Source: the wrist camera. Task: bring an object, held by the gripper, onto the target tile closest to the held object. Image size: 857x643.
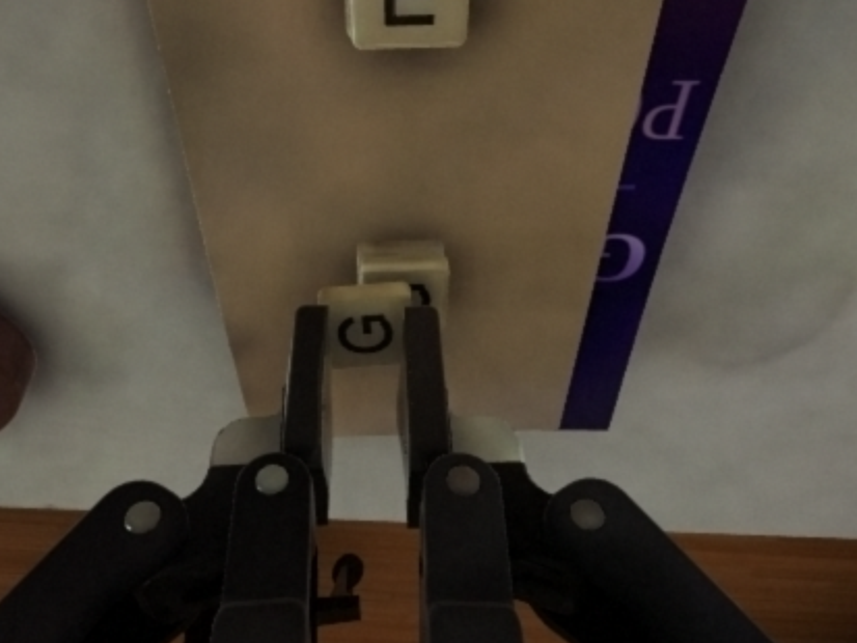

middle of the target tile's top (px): (404, 303)
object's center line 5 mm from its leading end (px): (367, 334)
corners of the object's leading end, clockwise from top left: (317, 287), (409, 279), (414, 349), (329, 356)
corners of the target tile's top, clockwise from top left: (359, 271), (450, 269), (446, 332), (362, 334)
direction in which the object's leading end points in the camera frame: [-0.02, -0.58, 0.81]

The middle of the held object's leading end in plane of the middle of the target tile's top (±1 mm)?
no
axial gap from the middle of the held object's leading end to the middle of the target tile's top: 6 mm
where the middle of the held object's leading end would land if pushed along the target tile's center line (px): (367, 301)

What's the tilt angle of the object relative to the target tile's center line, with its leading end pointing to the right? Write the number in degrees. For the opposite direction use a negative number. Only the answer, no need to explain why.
0

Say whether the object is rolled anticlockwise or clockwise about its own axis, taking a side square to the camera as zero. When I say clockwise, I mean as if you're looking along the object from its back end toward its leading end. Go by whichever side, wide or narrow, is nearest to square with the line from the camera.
anticlockwise

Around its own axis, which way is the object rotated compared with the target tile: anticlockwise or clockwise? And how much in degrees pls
4° anticlockwise

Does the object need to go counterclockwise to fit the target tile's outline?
No

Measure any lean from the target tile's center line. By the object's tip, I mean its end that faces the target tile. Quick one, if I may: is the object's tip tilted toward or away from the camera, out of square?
Away

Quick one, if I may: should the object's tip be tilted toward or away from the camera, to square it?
Toward

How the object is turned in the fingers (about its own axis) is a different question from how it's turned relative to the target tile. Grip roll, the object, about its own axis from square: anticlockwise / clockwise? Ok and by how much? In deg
5° anticlockwise
